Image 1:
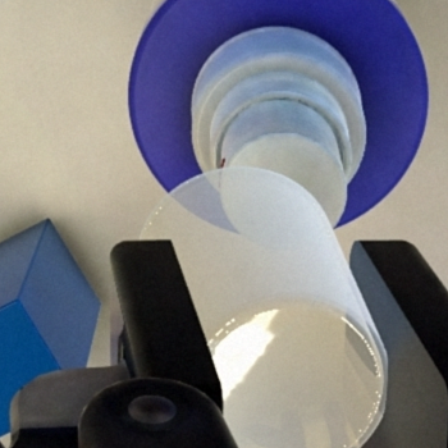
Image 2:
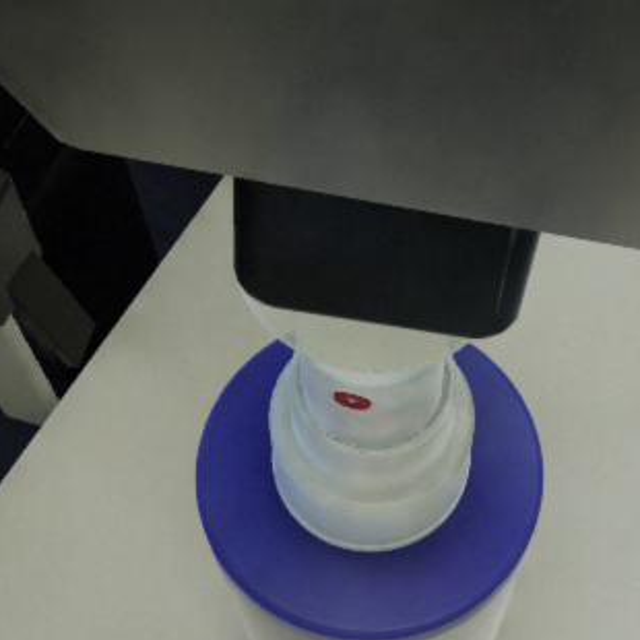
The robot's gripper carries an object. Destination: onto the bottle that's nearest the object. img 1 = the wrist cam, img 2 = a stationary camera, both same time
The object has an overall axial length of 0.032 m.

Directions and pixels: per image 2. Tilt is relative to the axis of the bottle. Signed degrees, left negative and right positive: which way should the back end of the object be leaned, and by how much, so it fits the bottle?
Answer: -6°

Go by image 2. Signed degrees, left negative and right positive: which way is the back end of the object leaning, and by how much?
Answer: +6°

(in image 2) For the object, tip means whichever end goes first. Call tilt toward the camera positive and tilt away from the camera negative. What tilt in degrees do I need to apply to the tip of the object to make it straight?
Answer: -10°

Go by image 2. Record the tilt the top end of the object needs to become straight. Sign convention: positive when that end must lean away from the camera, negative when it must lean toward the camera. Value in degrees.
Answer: -10°

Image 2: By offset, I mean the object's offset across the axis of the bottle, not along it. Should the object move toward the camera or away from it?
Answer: away

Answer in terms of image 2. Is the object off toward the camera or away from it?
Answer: toward

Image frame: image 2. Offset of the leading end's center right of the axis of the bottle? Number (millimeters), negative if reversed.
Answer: -0.2
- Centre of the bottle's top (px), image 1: (283, 193)
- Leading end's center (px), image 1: (235, 258)
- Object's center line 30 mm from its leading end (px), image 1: (285, 384)
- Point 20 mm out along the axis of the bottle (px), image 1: (286, 242)
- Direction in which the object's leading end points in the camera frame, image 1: [0.01, -0.29, 0.96]
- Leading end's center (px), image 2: (369, 264)
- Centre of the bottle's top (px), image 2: (371, 316)
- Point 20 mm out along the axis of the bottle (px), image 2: (371, 229)
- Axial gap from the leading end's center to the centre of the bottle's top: 24.7 mm
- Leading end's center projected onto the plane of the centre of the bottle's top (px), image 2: (369, 367)
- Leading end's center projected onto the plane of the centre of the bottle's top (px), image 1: (237, 195)

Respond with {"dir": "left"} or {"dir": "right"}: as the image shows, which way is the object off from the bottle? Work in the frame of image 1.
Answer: {"dir": "left"}

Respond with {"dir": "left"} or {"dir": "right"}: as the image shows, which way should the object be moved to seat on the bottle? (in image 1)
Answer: {"dir": "right"}

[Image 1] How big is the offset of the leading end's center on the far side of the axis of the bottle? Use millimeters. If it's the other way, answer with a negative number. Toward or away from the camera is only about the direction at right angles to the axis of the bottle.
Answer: +0.4
